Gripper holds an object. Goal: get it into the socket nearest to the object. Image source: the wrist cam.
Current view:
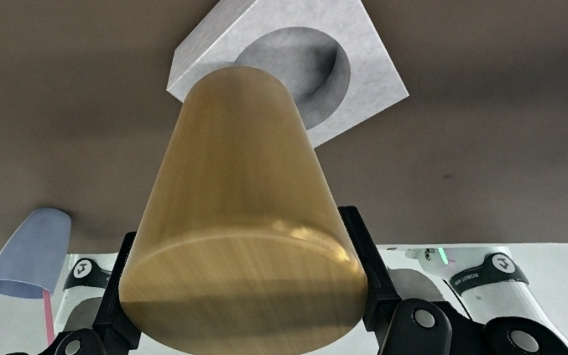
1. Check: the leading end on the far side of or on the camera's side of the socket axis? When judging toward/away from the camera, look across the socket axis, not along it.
far side
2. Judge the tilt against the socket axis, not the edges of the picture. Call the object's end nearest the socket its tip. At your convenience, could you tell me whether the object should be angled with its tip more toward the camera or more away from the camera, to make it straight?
Toward
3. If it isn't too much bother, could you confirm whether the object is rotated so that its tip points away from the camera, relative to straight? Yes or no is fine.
Yes
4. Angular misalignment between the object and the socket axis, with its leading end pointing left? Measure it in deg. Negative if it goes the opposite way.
1.2
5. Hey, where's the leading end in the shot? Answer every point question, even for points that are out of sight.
[238, 125]
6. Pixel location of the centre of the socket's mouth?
[286, 90]
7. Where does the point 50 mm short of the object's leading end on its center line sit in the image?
[239, 167]
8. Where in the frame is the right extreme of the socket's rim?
[351, 79]
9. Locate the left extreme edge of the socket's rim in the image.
[226, 101]
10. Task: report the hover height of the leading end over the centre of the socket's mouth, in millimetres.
21.6 mm
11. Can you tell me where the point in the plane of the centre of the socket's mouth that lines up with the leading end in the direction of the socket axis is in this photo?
[237, 105]
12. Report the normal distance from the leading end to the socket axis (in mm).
36.3 mm
